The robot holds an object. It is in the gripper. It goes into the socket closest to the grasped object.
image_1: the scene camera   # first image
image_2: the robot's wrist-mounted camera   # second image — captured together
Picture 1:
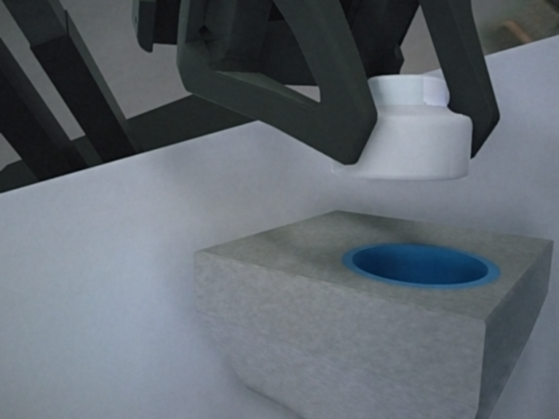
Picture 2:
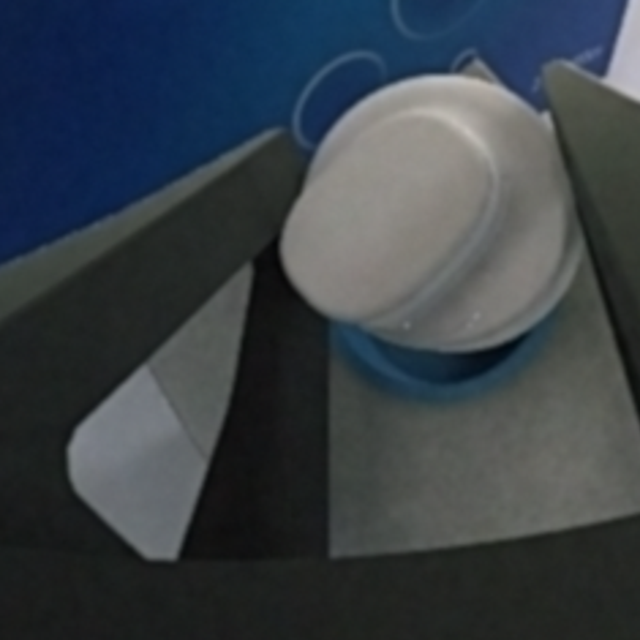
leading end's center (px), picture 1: x=397, y=174
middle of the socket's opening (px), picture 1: x=417, y=262
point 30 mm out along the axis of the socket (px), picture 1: x=424, y=152
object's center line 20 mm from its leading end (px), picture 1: x=401, y=93
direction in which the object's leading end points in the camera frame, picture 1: [0.00, 0.99, 0.16]
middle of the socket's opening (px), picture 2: x=434, y=277
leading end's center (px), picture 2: x=456, y=225
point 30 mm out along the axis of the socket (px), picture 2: x=377, y=244
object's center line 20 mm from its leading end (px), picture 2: x=417, y=194
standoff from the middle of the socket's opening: 24.8 mm
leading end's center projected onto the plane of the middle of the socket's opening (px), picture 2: x=489, y=255
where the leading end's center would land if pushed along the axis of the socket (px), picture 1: x=392, y=268

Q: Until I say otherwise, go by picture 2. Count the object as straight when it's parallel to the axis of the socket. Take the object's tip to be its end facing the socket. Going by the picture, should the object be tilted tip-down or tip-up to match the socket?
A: tip-down

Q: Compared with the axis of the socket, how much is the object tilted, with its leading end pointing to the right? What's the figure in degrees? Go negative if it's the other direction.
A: 0

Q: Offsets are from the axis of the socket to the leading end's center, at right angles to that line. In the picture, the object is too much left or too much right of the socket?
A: Too much right

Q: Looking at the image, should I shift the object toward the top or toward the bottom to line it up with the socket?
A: Shift it toward the bottom of the image.

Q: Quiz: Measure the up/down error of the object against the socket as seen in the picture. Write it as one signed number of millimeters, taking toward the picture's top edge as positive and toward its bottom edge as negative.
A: +3.4 mm

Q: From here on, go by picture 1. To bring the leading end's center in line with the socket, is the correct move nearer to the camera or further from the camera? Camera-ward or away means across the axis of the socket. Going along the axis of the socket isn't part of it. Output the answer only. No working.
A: further
